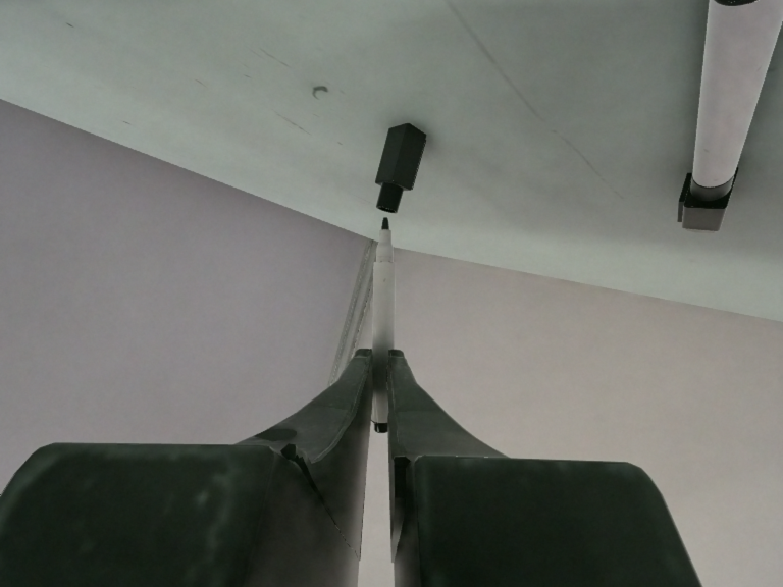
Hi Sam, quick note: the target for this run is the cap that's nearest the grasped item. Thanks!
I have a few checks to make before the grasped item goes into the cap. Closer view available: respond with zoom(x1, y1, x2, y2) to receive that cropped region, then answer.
zoom(340, 190, 450, 300)
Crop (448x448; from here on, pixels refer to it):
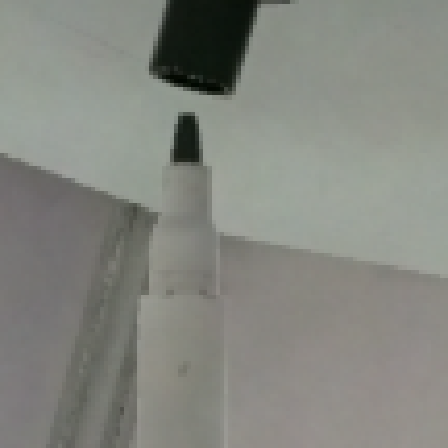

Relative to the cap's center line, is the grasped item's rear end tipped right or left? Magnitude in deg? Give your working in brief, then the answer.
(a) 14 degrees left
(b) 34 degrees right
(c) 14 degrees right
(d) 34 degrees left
Leading end at [187, 113]
30 mm back along its center line: [182, 412]
If it were straight, that would be at [110, 402]
The difference has a component of 72.1 px right
At about 9.88 px/mm, that's 72.1 / 9.88 = 7.3 mm
Its rear end leans asin(7.3 / 30) = 14° that way, so its leading end points left
=> c
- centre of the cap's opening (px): [191, 83]
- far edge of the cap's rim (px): [189, 89]
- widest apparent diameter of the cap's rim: 73 px
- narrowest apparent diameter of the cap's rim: 13 px
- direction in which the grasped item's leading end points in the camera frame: [0.02, -1.00, -0.06]
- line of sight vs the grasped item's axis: 81 degrees
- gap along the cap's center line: 3.4 mm
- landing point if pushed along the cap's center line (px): [196, 80]
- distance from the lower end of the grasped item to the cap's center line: 2.4 mm
